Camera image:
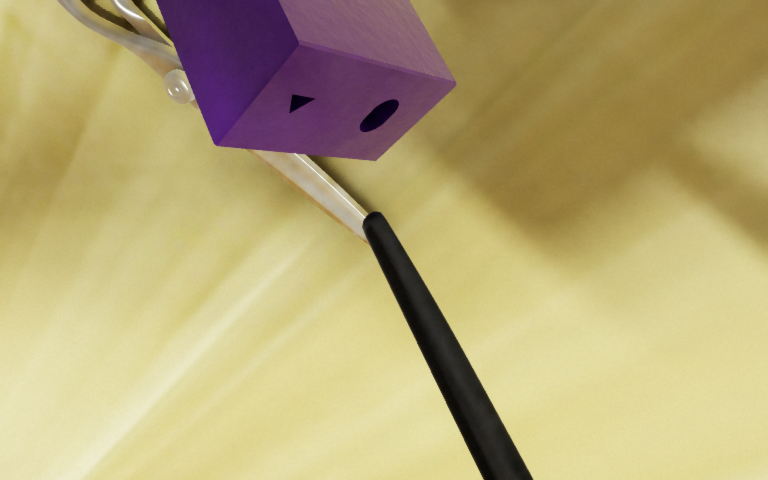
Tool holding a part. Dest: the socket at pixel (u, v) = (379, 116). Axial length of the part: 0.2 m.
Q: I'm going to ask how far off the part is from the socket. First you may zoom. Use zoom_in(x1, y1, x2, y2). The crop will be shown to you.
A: zoom_in(140, 60, 520, 440)
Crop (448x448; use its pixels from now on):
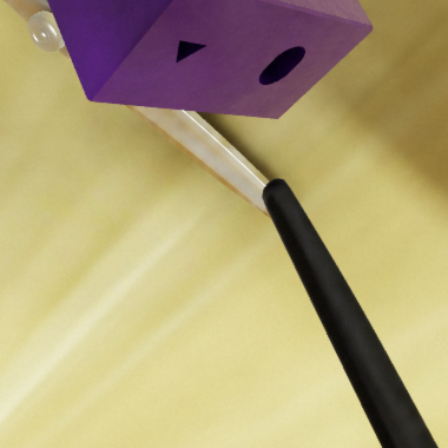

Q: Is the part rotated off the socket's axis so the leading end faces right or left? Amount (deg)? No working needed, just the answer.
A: 2° left

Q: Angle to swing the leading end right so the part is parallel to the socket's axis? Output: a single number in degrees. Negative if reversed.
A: 2

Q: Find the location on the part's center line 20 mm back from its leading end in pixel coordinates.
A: (341, 318)

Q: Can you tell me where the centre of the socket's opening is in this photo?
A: (281, 66)

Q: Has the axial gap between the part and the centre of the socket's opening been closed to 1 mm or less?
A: no

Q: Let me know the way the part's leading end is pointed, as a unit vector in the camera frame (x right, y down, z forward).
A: [-0.44, -0.82, 0.37]

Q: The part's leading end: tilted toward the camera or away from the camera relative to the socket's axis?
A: away

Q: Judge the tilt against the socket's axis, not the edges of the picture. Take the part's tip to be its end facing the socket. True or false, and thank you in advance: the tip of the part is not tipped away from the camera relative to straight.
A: False

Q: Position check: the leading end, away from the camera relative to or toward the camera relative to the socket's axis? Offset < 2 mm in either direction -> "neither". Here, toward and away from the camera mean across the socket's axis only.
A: away

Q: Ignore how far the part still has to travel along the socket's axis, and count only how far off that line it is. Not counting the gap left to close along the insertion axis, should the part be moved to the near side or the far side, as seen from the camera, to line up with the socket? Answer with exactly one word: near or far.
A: near

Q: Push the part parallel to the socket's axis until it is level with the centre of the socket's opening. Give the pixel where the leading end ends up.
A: (236, 112)

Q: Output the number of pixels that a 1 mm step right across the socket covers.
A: 8.0

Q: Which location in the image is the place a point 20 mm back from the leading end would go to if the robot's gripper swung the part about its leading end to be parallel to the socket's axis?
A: (337, 323)

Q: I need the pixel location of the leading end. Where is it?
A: (270, 182)
